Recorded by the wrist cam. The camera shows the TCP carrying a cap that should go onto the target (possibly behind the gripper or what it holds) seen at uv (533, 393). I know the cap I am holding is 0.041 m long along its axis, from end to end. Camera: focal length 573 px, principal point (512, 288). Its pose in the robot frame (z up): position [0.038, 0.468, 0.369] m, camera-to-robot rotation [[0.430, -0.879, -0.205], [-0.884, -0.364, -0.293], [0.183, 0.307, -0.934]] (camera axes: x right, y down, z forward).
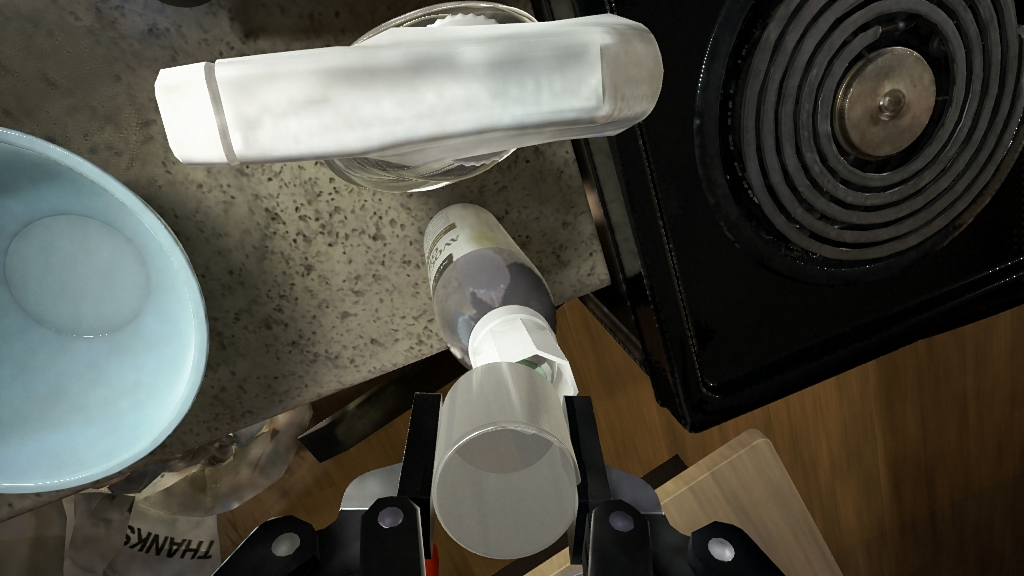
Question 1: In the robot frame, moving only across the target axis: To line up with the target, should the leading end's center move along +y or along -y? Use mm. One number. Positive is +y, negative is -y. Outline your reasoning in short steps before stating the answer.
Move right ≈ 11.6 mm, along [0.70, -0.71, 0.00]
Move farther from the camera ≈ 3.7 mm, along [-0.71, -0.70, 0.00]
y: 11.6 × -0.71 + 3.7 × -0.7 = -10.8 mm
=> -10.8
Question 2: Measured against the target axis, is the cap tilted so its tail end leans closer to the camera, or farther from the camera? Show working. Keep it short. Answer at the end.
Leading end at (502, 420)
30 mm back along its center line: (505, 470)
If it were straight, that would be at (522, 484)
The difference has a component of 18.3 px closer to the camera
At about 3.41 px/mm, that's 18.3 / 3.41 = 5.4 mm
Its tail end leans asin(5.4 / 30) = 10° that way, so its leading end points farther from the camera
=> closer
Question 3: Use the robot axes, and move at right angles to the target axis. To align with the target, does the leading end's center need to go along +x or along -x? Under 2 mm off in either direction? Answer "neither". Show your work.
Move right ≈ 11.6 mm, along [0.70, -0.71, 0.00]
Move farther from the camera ≈ 3.7 mm, along [-0.71, -0.70, 0.00]
x: 11.6 × 0.7 + 3.7 × -0.71 = 5.5 mm
=> +x
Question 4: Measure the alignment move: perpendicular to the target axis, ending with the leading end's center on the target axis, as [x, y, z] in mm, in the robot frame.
[5.6, -10.9, 0.0]
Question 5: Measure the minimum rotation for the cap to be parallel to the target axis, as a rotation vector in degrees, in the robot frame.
[11, -4, 0]
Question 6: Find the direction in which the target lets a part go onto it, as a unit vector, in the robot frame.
[0.00, 0.00, -1.00]
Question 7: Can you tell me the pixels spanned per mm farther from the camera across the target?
2.7
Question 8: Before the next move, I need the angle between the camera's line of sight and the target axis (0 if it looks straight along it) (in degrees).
31 deg
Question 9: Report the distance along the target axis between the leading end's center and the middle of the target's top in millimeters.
13.7 mm
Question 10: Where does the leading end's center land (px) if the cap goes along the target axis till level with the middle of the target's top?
(495, 397)
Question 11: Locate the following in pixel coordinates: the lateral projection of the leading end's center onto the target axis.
(543, 415)
